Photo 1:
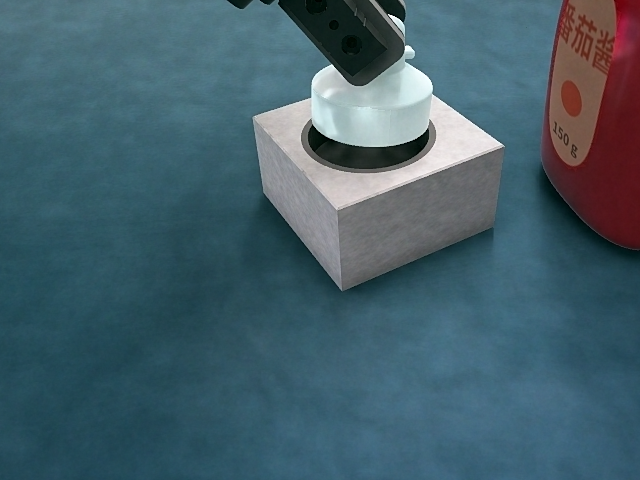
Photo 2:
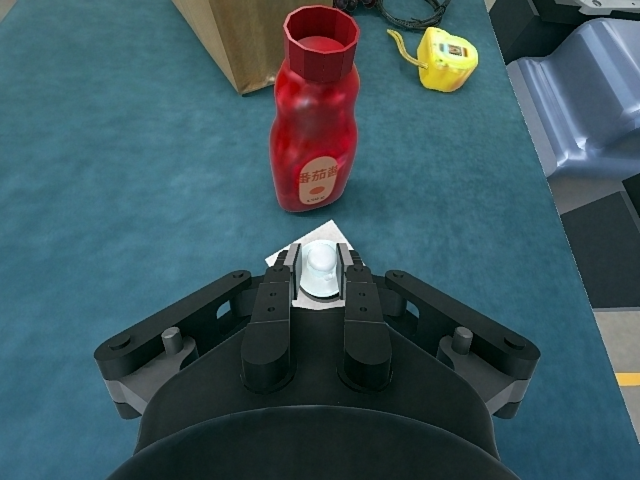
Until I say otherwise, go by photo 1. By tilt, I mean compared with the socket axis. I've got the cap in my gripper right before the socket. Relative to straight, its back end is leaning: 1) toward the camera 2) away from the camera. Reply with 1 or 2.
2
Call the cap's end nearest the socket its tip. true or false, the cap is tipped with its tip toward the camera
true
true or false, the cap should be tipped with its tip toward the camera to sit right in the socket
false
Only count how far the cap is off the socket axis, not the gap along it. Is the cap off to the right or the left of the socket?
It's off to the right.
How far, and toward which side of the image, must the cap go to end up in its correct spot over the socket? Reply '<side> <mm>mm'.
left 1mm
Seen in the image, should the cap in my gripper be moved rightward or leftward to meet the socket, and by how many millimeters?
Leftward, 1 mm
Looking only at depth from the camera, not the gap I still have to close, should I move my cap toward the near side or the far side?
Toward the near side.
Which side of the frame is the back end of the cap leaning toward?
Right
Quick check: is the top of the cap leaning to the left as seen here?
No.
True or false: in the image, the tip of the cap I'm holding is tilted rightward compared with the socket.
False
